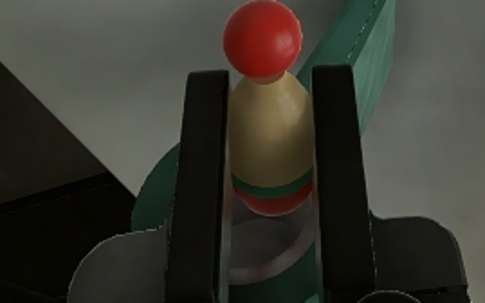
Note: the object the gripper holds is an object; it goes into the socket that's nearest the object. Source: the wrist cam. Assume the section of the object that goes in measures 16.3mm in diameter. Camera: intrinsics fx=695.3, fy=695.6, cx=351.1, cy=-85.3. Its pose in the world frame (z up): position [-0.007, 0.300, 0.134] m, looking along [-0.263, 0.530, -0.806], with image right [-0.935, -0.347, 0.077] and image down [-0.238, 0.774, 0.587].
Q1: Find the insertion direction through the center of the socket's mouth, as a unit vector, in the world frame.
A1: [-0.34, 0.94, 0.00]
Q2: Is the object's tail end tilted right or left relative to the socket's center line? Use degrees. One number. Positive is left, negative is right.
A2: -0.3
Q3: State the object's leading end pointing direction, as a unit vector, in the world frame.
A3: [-0.34, 0.94, 0.04]
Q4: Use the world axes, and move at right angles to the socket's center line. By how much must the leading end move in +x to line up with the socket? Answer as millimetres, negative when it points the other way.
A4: +5
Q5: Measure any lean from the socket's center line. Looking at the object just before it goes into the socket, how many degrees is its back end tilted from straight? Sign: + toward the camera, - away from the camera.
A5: -2.1°
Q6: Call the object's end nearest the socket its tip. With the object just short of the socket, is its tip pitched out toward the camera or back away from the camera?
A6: Out toward the camera
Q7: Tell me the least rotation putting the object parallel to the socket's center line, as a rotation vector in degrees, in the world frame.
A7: [-2, -1, 0]
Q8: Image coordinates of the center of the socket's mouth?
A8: (246, 206)
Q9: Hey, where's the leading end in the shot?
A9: (276, 185)
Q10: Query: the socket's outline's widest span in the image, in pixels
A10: 129 px
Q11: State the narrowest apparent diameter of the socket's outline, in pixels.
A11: 112 px
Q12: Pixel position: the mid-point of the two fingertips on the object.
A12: (272, 101)
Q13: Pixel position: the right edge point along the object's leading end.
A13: (313, 178)
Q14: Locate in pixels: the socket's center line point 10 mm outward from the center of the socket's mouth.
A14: (241, 173)
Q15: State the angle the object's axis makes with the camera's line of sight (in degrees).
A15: 35.3°
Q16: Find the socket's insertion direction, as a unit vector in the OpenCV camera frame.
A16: [-0.01, 0.81, 0.59]
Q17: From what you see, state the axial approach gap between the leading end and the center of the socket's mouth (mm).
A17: 5 mm
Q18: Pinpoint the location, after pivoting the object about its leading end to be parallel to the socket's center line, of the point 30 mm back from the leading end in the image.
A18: (264, 69)
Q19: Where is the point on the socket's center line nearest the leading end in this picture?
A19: (244, 190)
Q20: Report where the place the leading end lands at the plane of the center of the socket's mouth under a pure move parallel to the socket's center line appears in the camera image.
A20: (277, 201)
